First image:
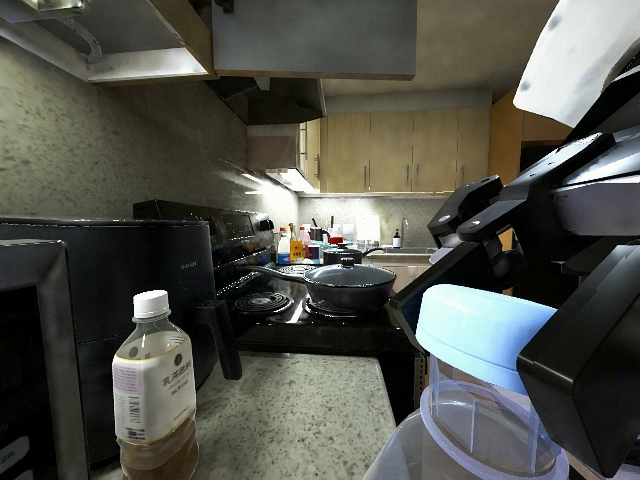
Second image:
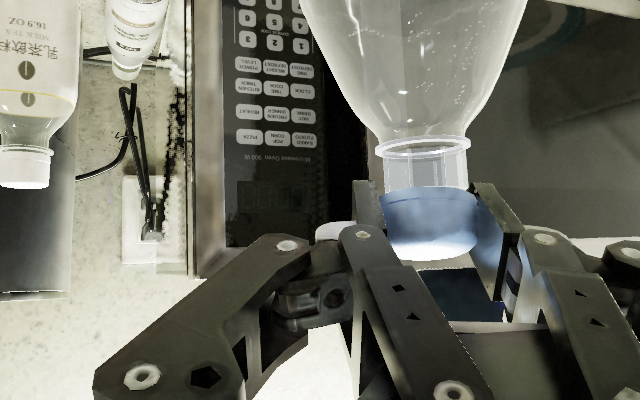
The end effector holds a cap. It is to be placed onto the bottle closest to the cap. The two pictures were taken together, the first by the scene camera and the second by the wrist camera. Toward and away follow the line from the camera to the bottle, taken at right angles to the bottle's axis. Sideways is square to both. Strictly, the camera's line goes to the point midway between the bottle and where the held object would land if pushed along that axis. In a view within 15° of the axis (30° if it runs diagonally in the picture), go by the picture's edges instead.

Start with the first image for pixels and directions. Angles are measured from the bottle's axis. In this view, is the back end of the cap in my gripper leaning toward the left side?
No
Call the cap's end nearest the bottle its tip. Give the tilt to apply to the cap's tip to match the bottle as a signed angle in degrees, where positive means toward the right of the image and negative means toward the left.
+5°
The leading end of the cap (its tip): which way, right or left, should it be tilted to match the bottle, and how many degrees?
Right, 5°
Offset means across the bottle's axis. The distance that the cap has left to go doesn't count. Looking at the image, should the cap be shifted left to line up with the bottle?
No
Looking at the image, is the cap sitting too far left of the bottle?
Yes
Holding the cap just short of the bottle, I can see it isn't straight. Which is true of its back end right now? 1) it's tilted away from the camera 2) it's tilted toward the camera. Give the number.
1
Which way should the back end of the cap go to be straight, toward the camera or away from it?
Toward the camera, by 12°.
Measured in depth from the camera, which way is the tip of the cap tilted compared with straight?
Toward the camera
